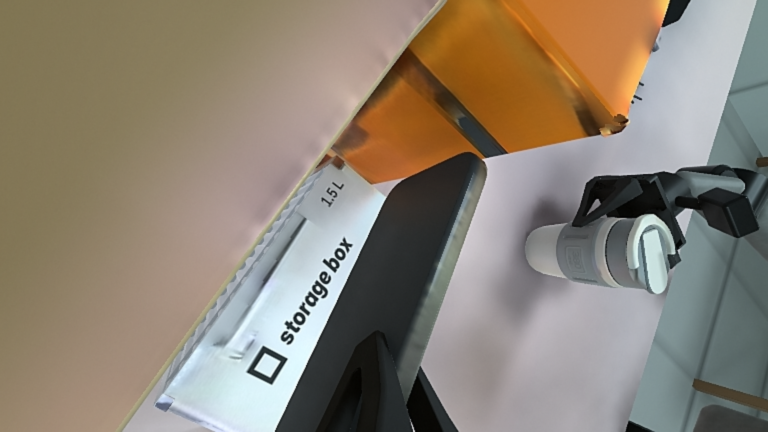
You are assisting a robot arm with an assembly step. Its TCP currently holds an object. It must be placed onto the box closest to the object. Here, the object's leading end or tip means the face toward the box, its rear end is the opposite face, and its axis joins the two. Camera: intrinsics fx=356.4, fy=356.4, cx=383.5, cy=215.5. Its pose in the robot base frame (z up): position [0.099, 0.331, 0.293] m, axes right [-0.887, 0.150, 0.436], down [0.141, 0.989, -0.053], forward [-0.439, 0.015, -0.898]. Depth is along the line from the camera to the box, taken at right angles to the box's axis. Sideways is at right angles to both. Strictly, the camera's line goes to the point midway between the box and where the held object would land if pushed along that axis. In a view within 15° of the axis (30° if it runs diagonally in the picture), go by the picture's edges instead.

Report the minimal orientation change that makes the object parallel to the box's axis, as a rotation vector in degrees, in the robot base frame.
[-5, 4, 0]
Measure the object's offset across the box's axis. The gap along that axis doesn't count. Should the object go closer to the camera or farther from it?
Farther
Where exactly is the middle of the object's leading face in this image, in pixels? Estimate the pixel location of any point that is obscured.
(339, 312)
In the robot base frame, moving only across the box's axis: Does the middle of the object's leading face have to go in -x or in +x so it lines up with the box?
-x
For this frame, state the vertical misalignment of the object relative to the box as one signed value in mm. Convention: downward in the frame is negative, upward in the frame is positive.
+2.6 mm
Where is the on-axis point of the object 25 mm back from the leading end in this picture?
(359, 316)
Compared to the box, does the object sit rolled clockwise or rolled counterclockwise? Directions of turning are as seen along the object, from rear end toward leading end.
Counterclockwise
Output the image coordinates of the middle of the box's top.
(311, 299)
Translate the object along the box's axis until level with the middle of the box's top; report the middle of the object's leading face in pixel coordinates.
(303, 291)
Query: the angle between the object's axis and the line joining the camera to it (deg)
22.8
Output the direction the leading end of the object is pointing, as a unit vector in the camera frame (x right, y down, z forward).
[-0.49, 0.16, 0.86]
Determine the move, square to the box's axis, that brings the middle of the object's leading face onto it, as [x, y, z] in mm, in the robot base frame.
[-4.7, 8.0, 0.0]
